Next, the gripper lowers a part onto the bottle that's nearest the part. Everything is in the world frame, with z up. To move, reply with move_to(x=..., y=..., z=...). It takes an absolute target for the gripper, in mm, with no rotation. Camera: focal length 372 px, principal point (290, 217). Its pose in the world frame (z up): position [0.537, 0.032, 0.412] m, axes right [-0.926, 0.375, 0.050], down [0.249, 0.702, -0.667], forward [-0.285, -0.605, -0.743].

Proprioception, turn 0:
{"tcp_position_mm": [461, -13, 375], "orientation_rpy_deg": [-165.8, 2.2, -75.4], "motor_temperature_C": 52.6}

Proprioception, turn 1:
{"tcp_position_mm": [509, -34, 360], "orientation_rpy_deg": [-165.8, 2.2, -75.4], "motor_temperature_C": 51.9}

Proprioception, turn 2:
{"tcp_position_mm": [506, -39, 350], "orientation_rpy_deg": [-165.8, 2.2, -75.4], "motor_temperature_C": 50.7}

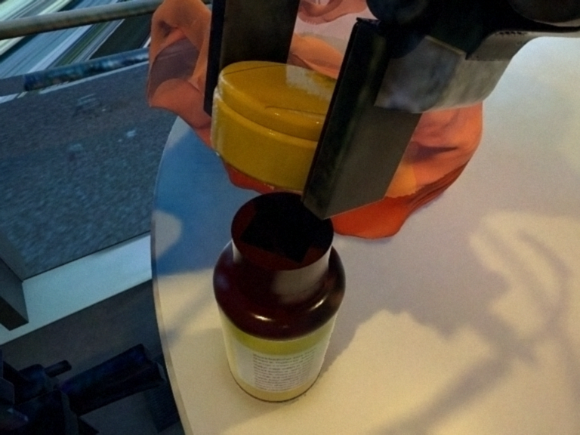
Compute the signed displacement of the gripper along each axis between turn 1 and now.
[-3, -5, -10]
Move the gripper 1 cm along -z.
move_to(x=506, y=-39, z=340)
